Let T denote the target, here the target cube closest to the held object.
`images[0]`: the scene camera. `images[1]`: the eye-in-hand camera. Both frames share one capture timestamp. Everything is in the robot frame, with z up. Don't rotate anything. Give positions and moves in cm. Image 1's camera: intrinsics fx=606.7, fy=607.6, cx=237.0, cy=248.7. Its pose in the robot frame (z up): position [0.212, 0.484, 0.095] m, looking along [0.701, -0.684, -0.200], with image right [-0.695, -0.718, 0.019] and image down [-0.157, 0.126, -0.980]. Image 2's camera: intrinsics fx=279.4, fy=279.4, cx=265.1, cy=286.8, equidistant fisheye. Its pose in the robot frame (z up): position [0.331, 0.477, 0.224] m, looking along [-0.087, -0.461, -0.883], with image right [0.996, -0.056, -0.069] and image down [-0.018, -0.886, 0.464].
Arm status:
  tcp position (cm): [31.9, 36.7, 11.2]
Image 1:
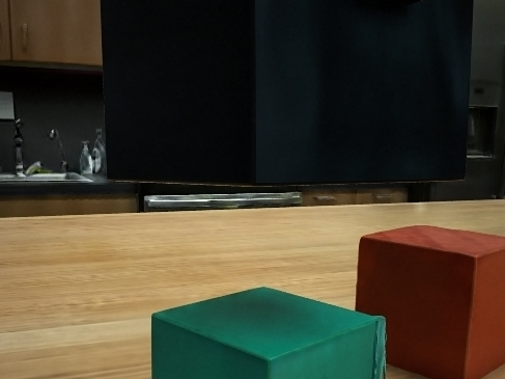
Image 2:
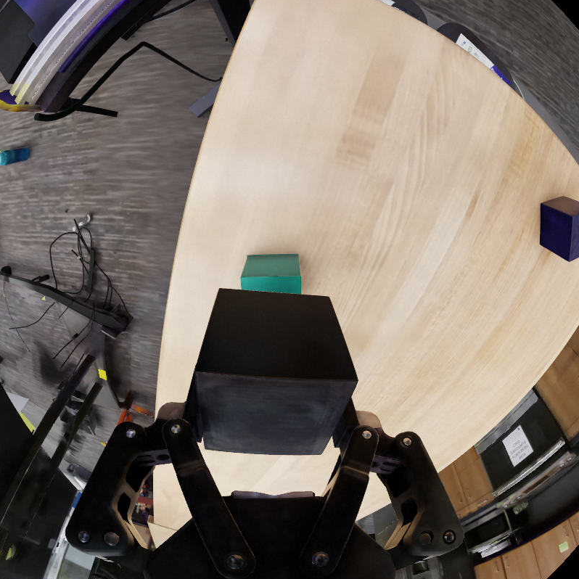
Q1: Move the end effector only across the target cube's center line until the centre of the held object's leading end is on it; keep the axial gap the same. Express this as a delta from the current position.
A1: [0.0, 0.2, 0.0]
